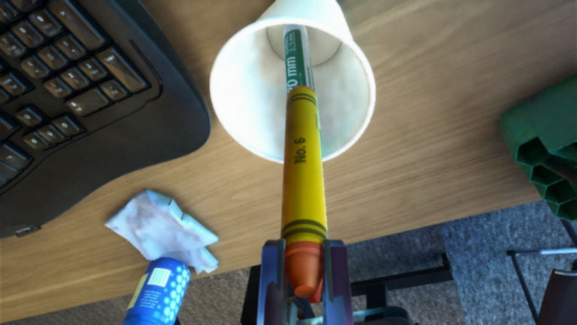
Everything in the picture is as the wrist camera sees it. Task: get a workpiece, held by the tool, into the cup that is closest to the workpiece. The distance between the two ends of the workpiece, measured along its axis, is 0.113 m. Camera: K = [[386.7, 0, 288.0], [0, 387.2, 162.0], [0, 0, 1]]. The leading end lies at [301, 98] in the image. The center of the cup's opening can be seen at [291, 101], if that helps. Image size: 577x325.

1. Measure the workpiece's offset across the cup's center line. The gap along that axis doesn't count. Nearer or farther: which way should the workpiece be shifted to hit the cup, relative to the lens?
Farther

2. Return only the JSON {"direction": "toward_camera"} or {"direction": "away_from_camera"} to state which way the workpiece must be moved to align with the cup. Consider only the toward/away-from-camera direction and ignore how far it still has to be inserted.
{"direction": "away_from_camera"}

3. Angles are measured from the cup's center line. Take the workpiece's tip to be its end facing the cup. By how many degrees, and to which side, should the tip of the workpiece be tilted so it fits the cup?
5° to the right

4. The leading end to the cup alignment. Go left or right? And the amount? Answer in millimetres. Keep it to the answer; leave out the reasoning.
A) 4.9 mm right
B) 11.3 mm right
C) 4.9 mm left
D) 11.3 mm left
C

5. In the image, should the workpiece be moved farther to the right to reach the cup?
No
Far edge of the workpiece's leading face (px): [299, 111]
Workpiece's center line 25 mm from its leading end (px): [302, 125]
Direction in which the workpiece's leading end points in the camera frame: [0.02, -0.63, 0.77]
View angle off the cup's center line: 31°
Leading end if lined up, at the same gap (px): [291, 103]
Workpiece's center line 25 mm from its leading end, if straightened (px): [297, 125]
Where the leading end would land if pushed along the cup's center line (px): [302, 95]
